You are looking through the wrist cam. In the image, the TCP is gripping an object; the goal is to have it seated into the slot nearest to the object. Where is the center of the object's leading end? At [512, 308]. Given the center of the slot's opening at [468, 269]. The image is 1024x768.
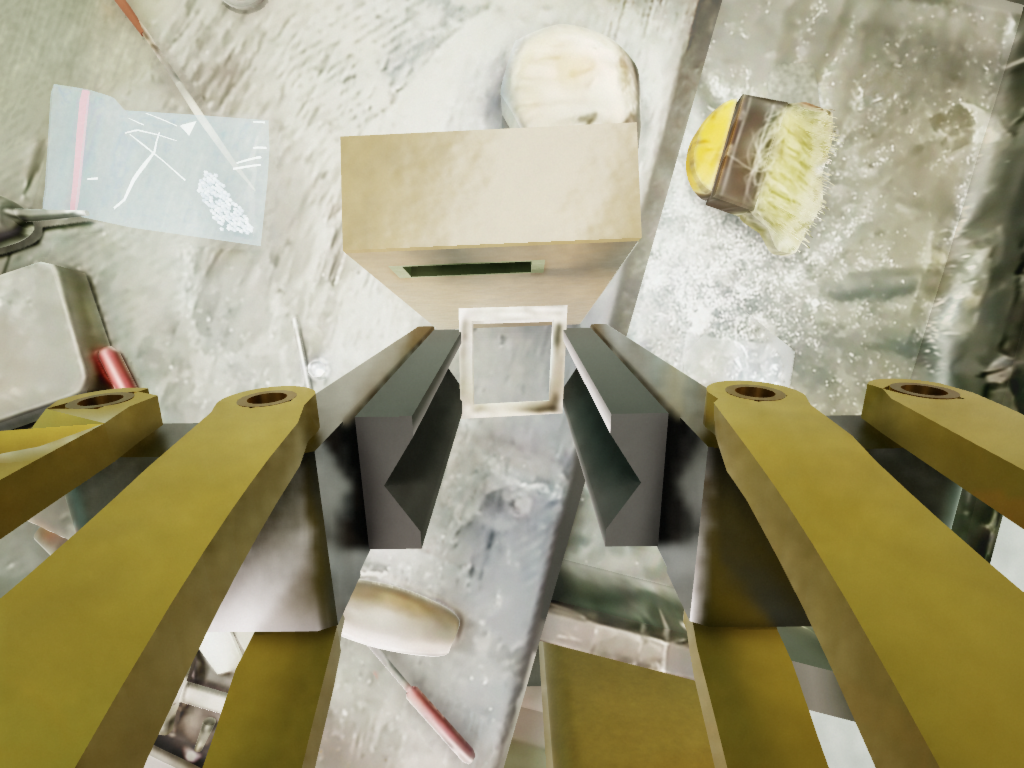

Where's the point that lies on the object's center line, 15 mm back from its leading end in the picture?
[514, 365]
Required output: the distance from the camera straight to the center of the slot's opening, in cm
13.0 cm
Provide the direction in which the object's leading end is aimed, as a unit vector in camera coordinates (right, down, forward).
[-0.03, -1.00, 0.00]
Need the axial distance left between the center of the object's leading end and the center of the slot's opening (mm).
9.9 mm
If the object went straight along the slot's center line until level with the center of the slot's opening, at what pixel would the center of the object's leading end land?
[511, 271]
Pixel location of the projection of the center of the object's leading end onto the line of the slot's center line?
[470, 307]
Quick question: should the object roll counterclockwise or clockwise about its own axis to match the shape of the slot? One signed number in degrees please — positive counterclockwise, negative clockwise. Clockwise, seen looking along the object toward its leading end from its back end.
2
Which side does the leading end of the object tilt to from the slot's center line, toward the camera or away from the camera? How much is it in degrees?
Toward, 2 deg
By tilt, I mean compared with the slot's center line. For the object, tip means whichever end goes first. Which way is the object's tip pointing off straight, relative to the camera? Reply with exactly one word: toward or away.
toward
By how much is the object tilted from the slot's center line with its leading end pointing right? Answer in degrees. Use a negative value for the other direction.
0
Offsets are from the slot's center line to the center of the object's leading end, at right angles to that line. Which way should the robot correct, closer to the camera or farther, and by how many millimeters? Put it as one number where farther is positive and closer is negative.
-2.5 mm
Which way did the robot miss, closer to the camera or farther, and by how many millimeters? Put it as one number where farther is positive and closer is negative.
+2.5 mm
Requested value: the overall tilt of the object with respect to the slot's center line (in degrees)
2 deg
